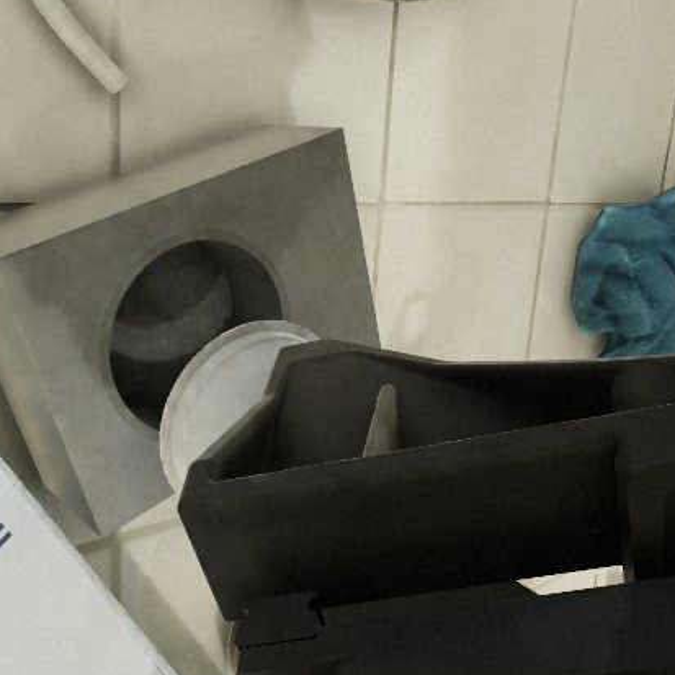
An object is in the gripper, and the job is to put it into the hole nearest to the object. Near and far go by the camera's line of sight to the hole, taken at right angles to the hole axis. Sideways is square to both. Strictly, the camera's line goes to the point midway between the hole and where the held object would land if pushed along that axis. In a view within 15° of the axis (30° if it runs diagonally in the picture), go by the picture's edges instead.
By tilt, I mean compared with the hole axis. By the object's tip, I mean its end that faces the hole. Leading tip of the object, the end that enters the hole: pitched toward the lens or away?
Away
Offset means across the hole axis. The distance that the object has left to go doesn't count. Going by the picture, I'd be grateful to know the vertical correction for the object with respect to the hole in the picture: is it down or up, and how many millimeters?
Up, 13.5 mm
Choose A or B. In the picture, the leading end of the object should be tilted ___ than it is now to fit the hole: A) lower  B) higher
A
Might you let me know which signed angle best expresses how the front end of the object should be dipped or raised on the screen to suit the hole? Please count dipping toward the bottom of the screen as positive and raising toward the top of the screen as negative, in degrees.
+4°
